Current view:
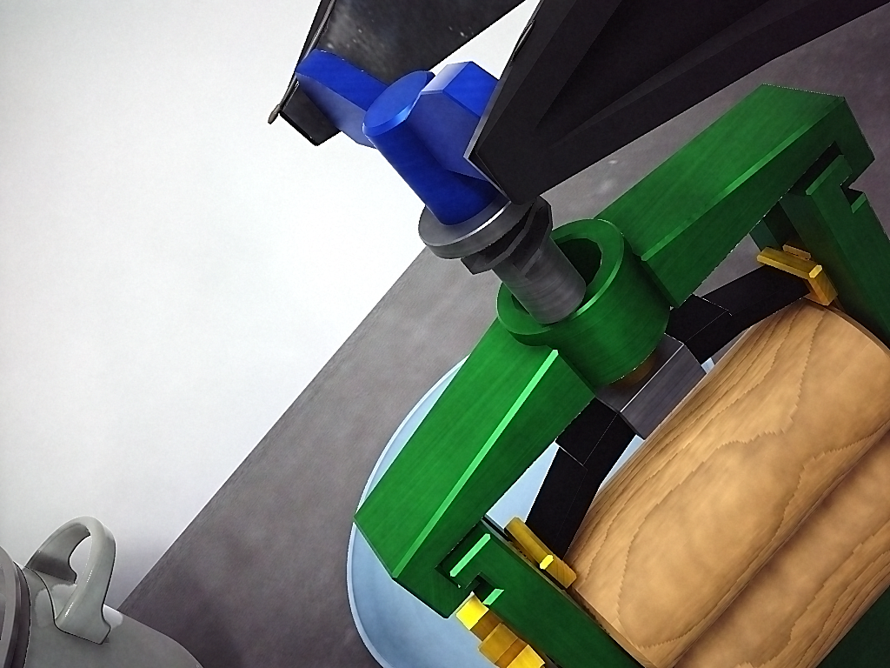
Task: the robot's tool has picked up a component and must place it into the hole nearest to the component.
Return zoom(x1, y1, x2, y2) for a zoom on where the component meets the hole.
zoom(350, 120, 710, 480)
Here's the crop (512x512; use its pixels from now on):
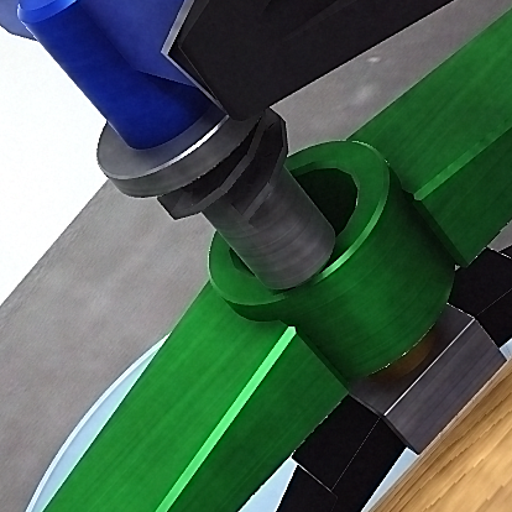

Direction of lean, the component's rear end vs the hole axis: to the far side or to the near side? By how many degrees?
far side, 0.3 degrees

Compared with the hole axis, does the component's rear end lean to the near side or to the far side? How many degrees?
far side, 0.3 degrees

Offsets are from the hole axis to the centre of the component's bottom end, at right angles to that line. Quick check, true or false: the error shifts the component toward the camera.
True

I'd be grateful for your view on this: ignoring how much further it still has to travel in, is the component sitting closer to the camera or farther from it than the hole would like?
closer

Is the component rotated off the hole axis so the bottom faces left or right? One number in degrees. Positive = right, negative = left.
-0.9
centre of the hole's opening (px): (293, 218)
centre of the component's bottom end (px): (302, 261)
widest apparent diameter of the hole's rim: 143 px
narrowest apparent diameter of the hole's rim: 78 px
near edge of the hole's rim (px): (320, 249)
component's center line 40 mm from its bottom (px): (127, 47)
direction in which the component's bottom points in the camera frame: [0.59, 0.62, 0.52]

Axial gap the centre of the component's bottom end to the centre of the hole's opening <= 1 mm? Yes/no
yes
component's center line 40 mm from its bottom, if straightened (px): (123, 52)
